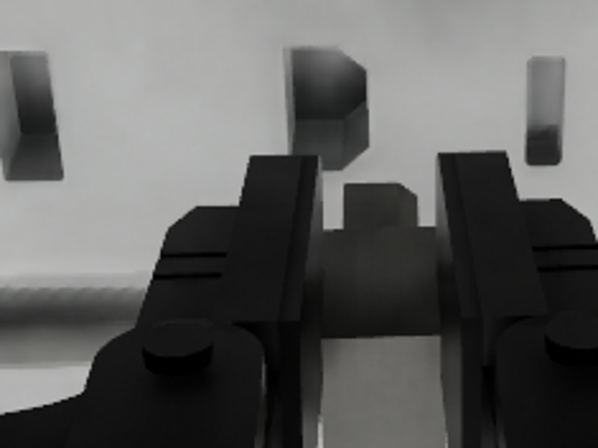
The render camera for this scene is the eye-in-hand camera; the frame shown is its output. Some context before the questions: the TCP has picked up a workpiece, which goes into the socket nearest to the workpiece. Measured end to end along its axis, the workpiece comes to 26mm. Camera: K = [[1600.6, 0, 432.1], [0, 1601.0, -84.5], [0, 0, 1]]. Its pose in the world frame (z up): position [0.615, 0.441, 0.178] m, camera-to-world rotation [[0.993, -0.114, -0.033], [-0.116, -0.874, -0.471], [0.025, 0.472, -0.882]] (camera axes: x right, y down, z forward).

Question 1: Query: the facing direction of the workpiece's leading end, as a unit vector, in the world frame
[0.00, 0.02, -1.00]

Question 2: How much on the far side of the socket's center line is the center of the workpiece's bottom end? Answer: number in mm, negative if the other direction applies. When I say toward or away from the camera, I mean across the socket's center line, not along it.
+1.6

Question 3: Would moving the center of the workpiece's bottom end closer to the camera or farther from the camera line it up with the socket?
Closer

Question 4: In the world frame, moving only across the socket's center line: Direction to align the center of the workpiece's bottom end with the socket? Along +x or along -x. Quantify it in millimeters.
-x, 6.6 mm

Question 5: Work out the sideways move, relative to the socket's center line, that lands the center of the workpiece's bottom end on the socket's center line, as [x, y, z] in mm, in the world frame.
[-6.6, 2.7, 0.0]

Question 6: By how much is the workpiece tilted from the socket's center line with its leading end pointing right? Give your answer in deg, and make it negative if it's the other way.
0

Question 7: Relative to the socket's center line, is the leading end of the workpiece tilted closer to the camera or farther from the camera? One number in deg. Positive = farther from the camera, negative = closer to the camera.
-1

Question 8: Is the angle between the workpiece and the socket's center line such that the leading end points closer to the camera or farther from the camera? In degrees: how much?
Closer, 1°

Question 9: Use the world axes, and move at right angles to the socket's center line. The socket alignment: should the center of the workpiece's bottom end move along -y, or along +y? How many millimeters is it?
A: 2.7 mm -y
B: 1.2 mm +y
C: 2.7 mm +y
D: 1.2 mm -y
C

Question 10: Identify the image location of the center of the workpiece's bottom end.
(382, 240)

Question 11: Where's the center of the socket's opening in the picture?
(327, 110)

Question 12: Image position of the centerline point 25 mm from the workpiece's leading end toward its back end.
(383, 410)

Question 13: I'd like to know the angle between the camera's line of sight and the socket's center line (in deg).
35°

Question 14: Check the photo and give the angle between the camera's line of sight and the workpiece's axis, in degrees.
41°

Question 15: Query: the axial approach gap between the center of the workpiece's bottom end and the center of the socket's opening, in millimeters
22.6 mm

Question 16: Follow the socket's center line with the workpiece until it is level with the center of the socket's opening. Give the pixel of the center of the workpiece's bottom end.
(383, 122)

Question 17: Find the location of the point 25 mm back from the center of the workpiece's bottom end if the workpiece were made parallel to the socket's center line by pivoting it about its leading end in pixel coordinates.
(382, 405)

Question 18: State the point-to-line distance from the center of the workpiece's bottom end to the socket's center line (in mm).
7.1 mm
